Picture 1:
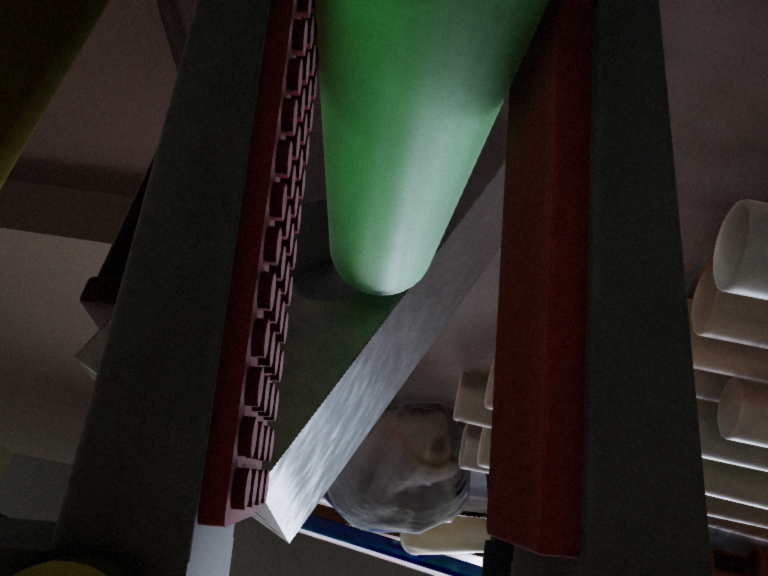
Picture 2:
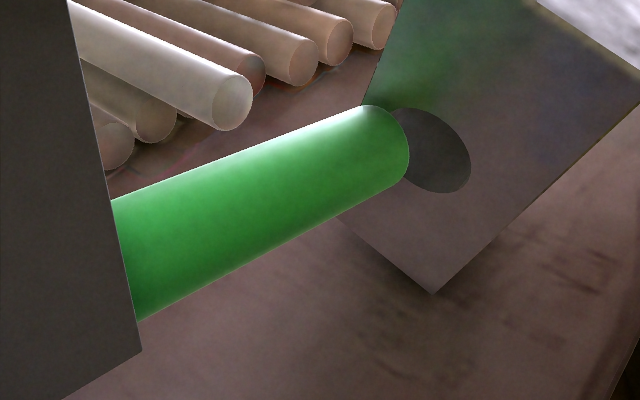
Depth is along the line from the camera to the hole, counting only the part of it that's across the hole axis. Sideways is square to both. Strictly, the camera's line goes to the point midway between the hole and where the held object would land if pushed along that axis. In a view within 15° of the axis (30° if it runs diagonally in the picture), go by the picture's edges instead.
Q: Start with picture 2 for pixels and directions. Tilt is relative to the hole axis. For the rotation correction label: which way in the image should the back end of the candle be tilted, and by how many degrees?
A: Right, 14°

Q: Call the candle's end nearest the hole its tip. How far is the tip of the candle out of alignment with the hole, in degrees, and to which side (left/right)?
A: 14 degrees, right

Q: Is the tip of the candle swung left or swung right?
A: It's swung right.

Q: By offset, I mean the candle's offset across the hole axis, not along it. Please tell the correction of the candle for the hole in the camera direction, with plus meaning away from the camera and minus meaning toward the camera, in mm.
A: -7 mm

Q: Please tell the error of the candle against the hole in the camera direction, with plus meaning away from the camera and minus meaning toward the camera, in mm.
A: +7 mm

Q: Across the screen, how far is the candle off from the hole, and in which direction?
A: 10 mm to the left

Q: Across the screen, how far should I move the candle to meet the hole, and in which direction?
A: 10 mm to the right

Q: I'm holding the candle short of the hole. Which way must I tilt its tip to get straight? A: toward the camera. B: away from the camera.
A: A

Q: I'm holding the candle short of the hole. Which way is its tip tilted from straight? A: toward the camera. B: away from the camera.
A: B
